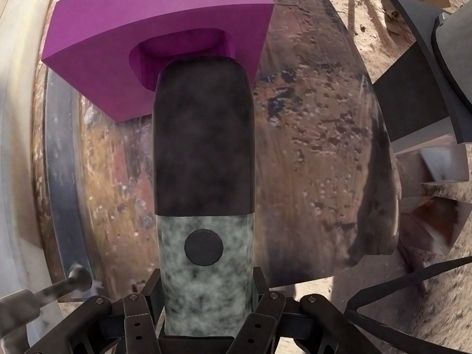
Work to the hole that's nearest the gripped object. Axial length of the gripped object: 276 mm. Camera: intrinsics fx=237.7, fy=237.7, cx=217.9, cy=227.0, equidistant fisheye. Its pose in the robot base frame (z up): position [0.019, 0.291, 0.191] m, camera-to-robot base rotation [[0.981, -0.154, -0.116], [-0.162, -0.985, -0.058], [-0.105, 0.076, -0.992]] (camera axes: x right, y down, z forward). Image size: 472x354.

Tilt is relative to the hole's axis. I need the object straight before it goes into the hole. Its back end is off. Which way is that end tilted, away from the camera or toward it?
Away from the camera.
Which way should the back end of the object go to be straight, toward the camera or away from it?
Toward the camera, by 9°.
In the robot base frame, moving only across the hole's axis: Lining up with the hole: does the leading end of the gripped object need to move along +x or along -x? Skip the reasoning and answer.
-x
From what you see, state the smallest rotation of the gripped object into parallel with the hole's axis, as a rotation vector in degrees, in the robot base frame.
[-8, 0, 9]
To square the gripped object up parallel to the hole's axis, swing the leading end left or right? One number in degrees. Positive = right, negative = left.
-8
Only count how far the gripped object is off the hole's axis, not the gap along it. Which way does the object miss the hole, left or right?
right
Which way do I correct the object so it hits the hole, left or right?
left
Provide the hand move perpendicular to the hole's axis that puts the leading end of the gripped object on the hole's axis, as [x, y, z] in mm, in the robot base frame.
[-10.7, 0.0, 4.3]
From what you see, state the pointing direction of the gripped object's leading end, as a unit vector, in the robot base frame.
[0.16, 0.98, 0.14]
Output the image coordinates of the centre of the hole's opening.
[184, 64]
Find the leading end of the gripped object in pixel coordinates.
[204, 71]
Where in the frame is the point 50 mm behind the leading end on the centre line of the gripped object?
[204, 148]
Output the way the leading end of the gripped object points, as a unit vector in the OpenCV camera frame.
[-0.01, -0.98, -0.22]
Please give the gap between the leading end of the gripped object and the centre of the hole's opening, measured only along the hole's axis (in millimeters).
6 mm
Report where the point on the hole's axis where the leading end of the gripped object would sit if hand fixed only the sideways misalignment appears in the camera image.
[185, 71]
